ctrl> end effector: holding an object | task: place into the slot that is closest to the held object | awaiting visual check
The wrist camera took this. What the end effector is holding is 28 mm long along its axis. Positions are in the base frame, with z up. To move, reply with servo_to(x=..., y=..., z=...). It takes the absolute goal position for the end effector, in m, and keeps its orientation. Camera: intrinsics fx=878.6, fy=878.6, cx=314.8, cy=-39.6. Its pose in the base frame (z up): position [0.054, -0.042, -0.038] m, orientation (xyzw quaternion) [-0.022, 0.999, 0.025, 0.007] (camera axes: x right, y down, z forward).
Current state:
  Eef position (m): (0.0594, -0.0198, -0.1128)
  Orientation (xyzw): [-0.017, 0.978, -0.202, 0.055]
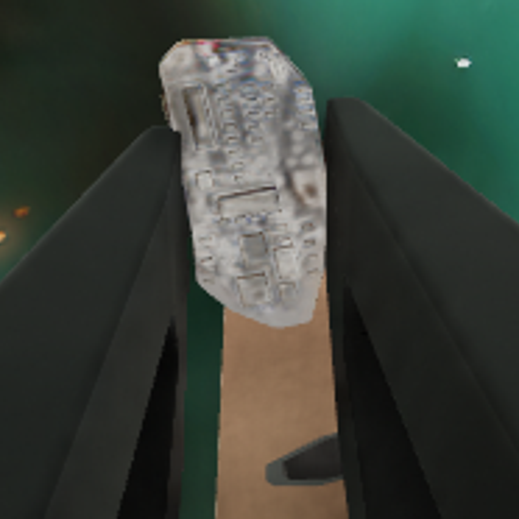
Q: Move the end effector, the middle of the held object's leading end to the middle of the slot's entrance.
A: servo_to(x=0.0523, y=-0.0084, z=-0.1133)

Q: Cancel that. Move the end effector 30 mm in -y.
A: servo_to(x=0.0594, y=-0.0498, z=-0.1128)

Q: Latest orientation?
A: [-0.017, 0.978, -0.202, 0.055]
